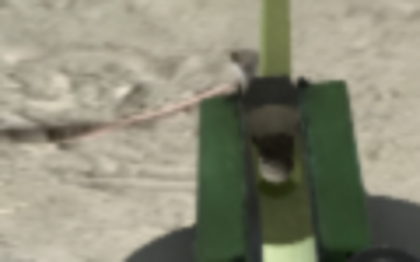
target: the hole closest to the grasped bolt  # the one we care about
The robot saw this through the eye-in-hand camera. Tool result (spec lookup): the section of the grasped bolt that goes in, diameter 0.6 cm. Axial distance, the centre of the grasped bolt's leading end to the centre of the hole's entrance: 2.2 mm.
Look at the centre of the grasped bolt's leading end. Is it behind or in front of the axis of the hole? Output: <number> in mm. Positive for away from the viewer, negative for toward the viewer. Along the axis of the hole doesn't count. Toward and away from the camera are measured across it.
0.4
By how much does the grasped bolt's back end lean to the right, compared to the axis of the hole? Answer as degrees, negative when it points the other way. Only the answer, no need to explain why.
-1
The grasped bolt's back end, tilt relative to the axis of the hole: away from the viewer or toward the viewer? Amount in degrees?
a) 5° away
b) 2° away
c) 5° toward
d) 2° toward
a
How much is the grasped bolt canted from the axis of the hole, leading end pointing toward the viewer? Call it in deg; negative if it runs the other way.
5
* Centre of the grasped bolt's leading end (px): (276, 166)
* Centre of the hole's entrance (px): (276, 172)
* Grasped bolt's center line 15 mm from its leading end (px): (273, 131)
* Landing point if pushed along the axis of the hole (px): (276, 170)
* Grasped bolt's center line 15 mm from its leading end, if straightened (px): (275, 138)
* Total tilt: 5°
